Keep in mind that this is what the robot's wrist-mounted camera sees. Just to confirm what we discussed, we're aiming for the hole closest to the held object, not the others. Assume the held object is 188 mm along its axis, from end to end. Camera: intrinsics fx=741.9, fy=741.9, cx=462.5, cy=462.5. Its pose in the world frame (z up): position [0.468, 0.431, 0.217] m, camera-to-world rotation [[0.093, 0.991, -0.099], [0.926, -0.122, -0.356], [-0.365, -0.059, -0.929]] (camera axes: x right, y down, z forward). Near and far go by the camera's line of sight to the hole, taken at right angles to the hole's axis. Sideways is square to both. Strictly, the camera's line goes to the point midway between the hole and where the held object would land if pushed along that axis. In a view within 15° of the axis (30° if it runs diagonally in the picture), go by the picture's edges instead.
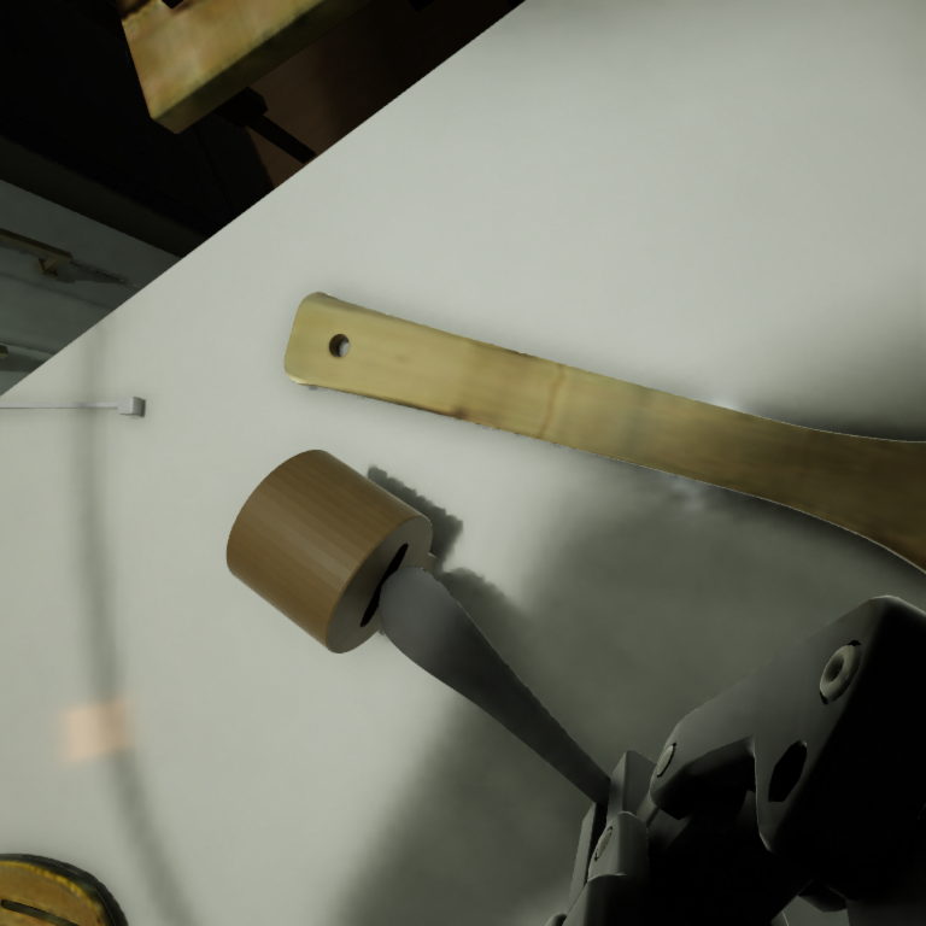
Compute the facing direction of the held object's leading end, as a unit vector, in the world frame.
[-0.56, -0.77, -0.31]
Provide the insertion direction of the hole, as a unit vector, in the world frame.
[-0.59, -0.80, 0.00]
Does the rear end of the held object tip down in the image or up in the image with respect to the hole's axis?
down
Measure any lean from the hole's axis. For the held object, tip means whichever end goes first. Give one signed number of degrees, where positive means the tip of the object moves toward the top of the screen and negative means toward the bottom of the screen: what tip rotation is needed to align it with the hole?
-5
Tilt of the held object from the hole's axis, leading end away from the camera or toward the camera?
away
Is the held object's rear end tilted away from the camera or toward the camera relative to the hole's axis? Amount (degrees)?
toward, 17°
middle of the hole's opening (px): (383, 585)
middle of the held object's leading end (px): (385, 585)
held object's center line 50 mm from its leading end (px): (510, 700)
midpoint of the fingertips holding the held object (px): (647, 812)
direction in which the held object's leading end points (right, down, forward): [-0.65, -0.44, 0.62]
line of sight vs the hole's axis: 70°
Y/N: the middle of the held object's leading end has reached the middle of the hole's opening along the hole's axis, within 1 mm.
yes
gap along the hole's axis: 0 mm
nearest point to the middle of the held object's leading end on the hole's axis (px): (384, 586)
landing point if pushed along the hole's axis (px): (384, 584)
